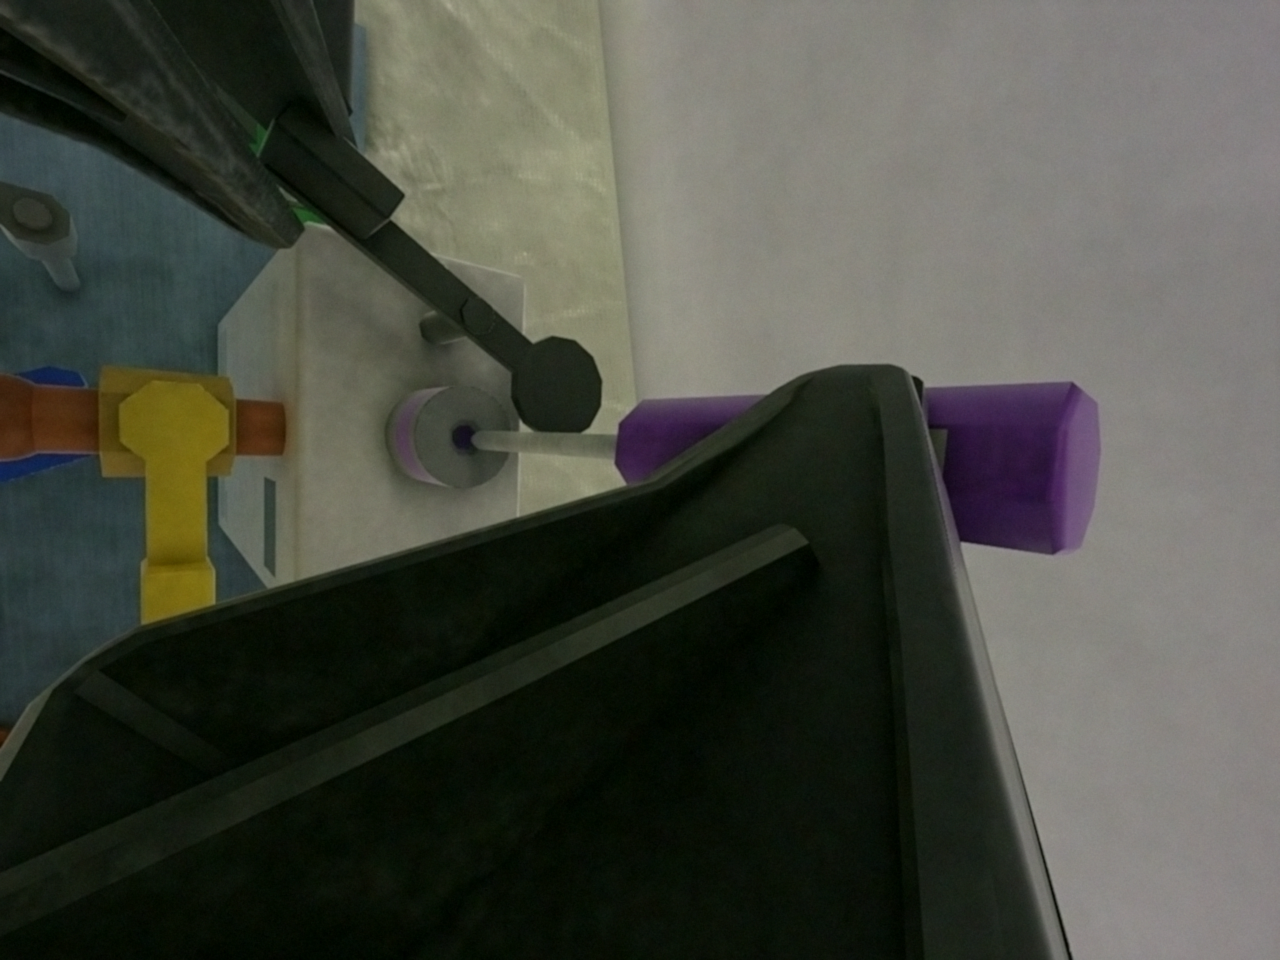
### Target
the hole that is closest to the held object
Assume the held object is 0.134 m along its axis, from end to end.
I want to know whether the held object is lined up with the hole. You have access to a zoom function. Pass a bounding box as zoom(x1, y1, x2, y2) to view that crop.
zoom(450, 380, 560, 490)
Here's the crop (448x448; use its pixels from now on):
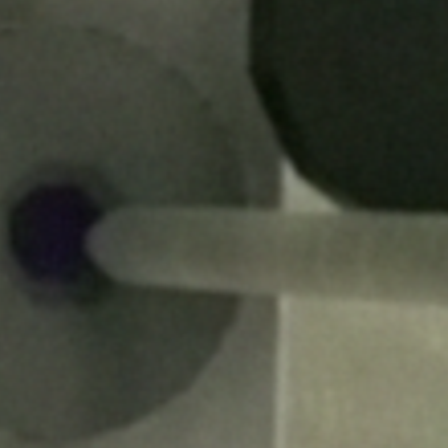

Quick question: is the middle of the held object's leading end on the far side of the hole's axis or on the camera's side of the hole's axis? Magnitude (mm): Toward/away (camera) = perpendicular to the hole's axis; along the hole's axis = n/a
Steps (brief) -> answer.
Leading end at [103, 243], hole at [66, 234]
Gap along the axis ≈ 0.9 mm
Pushed straight in, it lands at [97, 242]
Its miss has a component of 31.4 px away from the camera
Scale that way ≈ 14.11 px/mm
Offset = 31.4 / 14.11 = 2.2 mm
Final answer: 2.2 mm to the far side

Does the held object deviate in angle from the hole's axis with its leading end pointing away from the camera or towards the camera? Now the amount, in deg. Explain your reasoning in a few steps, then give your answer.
Leading end at [103, 243]
30 mm back along its center line: [338, 255]
If it were straight, that would be at [332, 255]
The difference has a component of 5.4 px away from the camera
At about 15.2 px/mm, that's 5.4 / 15.2 = 0.4 mm
Its back end leans asin(0.4 / 30) = 1° that way, so its leading end points towards the camera
Final answer: 1 degree towards

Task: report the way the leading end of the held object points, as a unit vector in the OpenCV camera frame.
[-0.67, -0.08, 0.74]
